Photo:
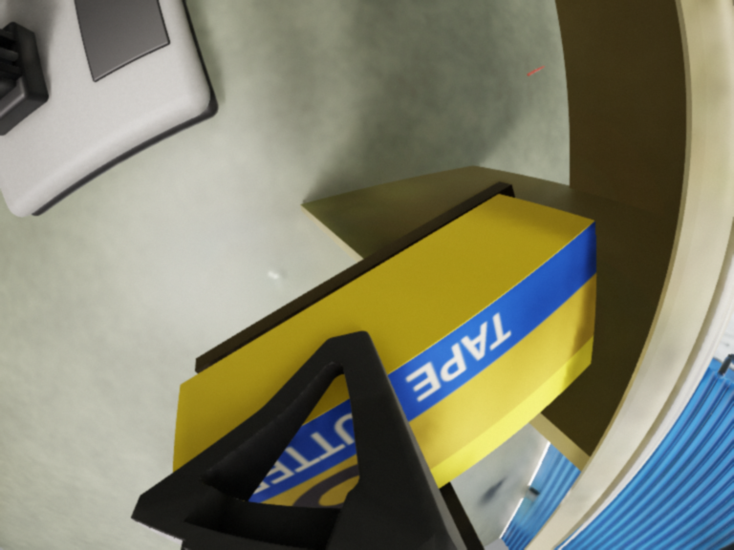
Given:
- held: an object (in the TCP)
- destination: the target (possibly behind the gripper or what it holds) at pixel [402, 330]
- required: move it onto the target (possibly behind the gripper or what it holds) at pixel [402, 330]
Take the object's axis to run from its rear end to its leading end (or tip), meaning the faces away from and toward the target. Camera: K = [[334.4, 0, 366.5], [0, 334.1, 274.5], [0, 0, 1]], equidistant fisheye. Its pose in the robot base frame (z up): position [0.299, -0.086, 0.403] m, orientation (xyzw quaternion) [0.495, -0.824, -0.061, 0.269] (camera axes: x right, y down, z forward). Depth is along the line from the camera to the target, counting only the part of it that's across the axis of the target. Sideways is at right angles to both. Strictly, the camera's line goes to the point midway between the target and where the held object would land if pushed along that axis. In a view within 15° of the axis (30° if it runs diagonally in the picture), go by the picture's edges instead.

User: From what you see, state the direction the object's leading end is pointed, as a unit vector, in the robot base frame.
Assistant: [-0.03, 0.00, -1.00]
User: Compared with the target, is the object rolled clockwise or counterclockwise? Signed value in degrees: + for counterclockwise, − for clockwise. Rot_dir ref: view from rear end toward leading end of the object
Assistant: 1
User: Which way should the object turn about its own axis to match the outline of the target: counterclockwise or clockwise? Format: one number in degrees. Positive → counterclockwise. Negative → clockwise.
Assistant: -1
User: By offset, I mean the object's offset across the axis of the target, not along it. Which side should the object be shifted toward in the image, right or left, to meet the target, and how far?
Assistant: Right, 14.4 mm
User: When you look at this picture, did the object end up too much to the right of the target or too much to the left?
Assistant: left
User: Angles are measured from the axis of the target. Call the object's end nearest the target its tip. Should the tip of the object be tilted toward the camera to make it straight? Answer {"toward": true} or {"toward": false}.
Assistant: {"toward": true}
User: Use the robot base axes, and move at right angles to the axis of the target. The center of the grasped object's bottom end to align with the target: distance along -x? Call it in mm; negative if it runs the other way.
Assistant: 3.7
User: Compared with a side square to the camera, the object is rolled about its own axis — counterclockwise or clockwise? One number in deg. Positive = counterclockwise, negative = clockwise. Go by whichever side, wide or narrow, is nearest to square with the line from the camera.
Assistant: -7
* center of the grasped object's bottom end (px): [383, 352]
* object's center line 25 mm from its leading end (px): [407, 383]
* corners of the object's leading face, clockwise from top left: [180, 384], [498, 193], [522, 318], [282, 473]
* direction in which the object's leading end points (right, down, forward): [-0.37, -0.35, 0.86]
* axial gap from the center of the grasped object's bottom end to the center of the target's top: 10.3 mm
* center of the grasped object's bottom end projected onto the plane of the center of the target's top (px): [374, 341]
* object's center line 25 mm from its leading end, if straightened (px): [407, 384]
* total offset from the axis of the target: 15.8 mm
